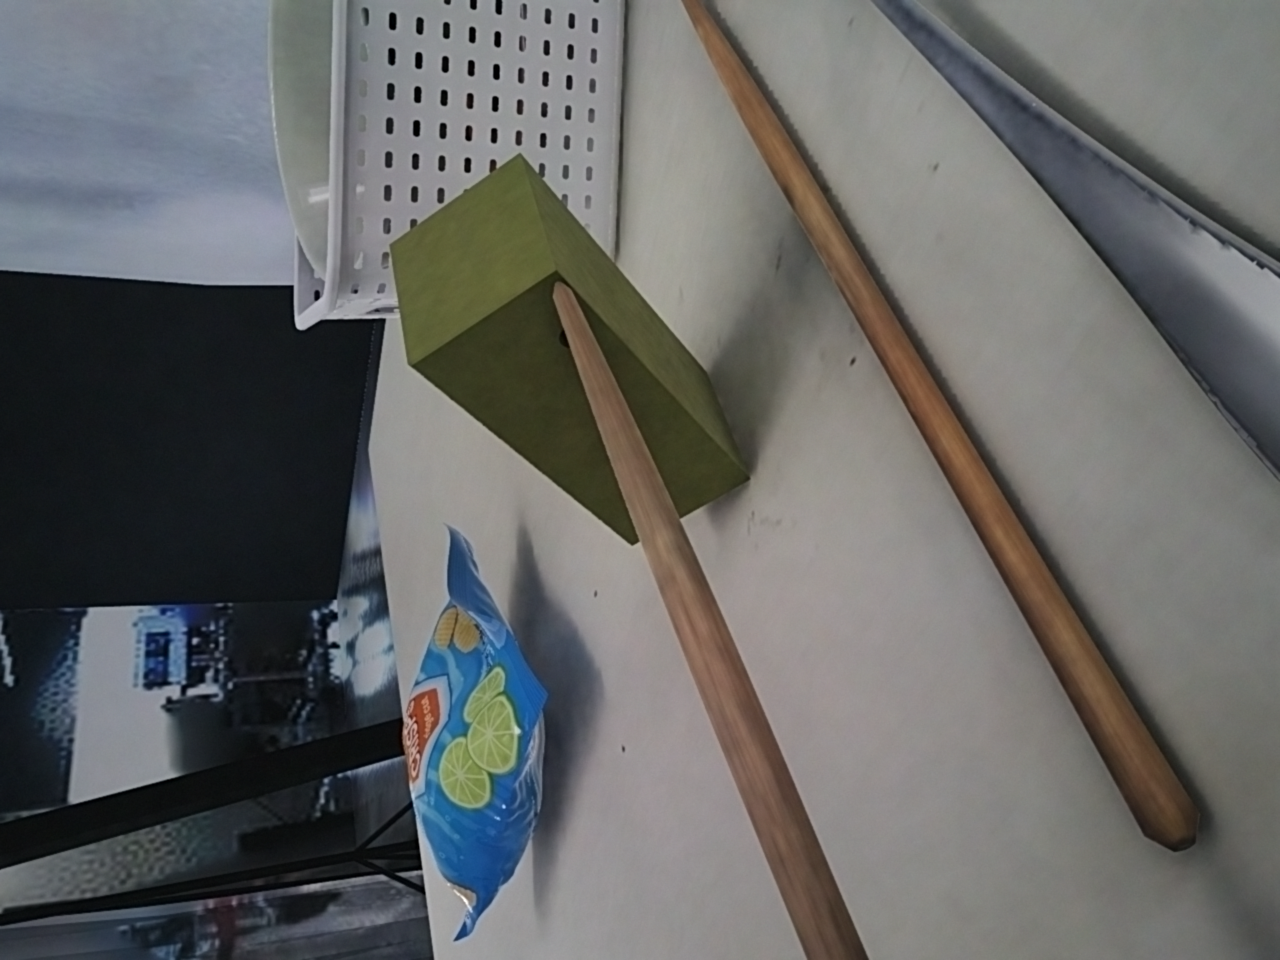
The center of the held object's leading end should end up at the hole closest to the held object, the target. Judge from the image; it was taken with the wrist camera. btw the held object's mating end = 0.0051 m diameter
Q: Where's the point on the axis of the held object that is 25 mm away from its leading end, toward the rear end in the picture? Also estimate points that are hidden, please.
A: (595, 374)

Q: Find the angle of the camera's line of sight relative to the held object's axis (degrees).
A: 40.9

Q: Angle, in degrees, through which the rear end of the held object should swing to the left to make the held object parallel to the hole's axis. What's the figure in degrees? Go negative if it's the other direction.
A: 3.7

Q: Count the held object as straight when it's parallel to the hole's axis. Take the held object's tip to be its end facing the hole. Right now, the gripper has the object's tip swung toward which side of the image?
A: Left

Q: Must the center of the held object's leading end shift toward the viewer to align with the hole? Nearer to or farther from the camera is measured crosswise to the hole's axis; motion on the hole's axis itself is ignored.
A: No

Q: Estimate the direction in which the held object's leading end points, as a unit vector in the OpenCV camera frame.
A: [-0.30, -0.73, 0.61]

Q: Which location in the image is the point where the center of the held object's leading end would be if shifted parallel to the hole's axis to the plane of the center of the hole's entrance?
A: (558, 283)

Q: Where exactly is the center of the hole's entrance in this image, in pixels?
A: (574, 336)

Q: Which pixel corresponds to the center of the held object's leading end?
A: (558, 284)

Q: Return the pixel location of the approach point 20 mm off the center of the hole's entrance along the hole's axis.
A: (596, 408)

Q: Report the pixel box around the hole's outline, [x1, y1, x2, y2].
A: [559, 324, 589, 347]

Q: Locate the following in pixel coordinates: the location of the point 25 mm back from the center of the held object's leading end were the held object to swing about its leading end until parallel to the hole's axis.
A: (586, 377)

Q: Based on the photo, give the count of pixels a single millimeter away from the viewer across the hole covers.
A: 3.8

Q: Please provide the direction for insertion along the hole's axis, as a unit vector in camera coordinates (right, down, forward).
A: [-0.24, -0.75, 0.62]
